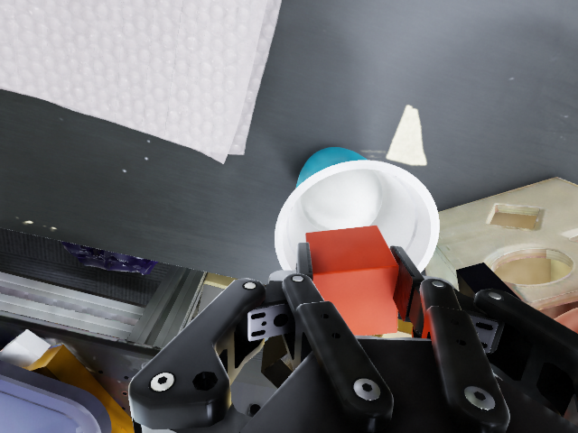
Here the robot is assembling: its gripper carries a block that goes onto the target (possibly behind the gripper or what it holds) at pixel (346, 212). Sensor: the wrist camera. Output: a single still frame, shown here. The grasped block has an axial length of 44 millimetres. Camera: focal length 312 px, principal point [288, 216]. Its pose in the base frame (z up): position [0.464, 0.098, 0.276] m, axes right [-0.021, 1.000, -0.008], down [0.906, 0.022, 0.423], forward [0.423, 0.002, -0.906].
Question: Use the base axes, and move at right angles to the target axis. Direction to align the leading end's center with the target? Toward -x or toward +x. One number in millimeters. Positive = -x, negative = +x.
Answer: 14
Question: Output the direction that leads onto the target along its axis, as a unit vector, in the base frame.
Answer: [0.00, 0.00, -1.00]
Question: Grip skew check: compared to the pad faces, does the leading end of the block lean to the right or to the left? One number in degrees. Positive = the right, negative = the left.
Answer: -1
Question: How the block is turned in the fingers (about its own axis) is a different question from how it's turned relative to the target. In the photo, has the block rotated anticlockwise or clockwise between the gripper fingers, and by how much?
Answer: It has rotated 10° anticlockwise between the fingers.
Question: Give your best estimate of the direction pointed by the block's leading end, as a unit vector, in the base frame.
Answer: [0.00, 0.01, -1.00]
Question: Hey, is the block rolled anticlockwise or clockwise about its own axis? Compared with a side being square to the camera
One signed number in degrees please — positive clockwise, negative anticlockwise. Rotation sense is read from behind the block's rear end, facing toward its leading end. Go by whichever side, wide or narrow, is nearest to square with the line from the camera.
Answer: 9
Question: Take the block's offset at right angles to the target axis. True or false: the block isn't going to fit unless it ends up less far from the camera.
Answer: True
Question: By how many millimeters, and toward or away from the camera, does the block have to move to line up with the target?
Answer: 10 mm toward the camera.
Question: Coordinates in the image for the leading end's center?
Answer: [343, 258]
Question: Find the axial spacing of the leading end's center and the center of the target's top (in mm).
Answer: 41 mm
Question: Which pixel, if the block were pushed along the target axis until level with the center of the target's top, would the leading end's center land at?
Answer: [334, 228]
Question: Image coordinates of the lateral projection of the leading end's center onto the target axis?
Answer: [357, 240]
